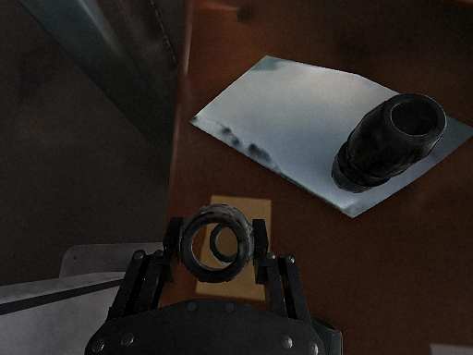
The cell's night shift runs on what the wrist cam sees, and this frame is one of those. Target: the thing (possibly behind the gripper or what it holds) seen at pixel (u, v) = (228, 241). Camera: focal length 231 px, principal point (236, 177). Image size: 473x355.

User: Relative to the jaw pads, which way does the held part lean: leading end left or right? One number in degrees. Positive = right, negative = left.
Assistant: 0

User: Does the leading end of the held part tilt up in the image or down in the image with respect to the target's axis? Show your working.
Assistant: Leading end at (218, 237)
30 mm back along its center line: (216, 243)
If it were straight, that would be at (208, 235)
The difference has a component of 7.6 px down in the image
At about 1.83 px/mm, that's 7.6 / 1.83 = 4.2 mm
Its back end leans asin(4.2 / 30) = 8° that way, so its leading end points up in the image
=> Up

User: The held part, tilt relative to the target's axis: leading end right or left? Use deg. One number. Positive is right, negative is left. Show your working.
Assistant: Leading end at (218, 237)
30 mm back along its center line: (216, 243)
If it were straight, that would be at (208, 235)
The difference has a component of 8.4 px right
At about 1.73 px/mm, that's 8.4 / 1.73 = 4.9 mm
Its back end leans asin(4.9 / 30) = 9° that way, so its leading end points left
=> -9
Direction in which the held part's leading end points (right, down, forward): [-0.03, 0.16, 0.99]

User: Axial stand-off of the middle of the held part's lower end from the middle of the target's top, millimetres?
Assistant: Can't tell exactly from nearly end-on: roughly 34 to 55 mm. A side view would settle it.
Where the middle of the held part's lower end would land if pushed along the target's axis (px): (228, 240)
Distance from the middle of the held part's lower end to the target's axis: 0.8 mm
